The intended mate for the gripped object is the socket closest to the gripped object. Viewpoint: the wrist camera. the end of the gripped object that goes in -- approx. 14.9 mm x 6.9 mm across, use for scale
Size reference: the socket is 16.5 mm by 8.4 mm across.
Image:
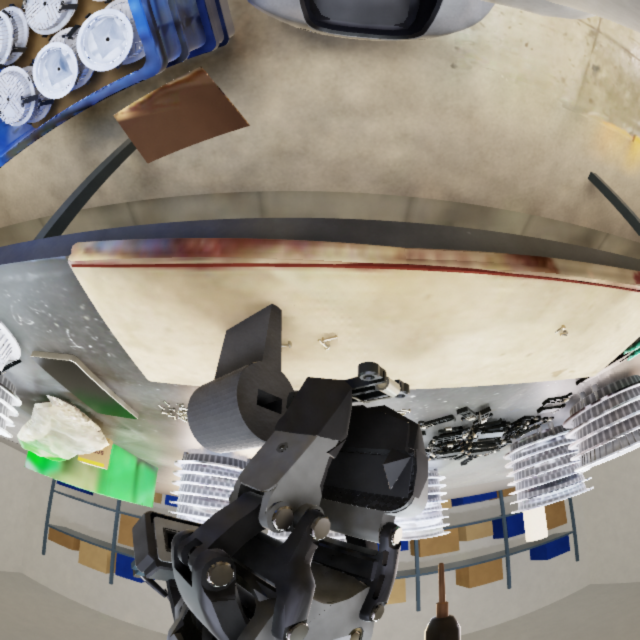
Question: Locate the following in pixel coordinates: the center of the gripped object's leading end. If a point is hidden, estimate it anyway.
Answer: (298, 405)

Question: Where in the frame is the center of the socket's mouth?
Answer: (269, 401)

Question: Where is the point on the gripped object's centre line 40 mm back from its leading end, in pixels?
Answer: (375, 389)

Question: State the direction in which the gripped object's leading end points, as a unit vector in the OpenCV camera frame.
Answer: [-0.77, 0.30, 0.57]

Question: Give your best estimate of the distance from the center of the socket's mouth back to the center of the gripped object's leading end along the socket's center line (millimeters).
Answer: 18.7 mm

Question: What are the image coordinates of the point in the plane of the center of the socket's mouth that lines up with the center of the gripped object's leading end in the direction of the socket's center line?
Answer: (269, 413)

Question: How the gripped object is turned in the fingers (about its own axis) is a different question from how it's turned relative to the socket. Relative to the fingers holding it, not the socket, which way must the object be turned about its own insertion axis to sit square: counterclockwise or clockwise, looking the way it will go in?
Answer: Clockwise

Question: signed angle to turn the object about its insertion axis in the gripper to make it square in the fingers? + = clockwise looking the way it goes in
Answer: +7°

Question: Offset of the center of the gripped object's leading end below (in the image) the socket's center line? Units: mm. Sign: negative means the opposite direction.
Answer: 5.4

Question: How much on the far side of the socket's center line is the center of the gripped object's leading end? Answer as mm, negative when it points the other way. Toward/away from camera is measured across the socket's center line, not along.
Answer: -2.8

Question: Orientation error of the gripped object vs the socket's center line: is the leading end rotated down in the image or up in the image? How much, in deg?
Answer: Up, 5°

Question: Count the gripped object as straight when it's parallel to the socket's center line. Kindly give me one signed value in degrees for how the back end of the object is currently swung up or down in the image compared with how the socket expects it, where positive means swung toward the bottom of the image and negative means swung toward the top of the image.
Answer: +5°

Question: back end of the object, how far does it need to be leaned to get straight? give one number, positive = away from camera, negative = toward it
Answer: +4°

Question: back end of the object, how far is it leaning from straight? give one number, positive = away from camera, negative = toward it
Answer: -4°
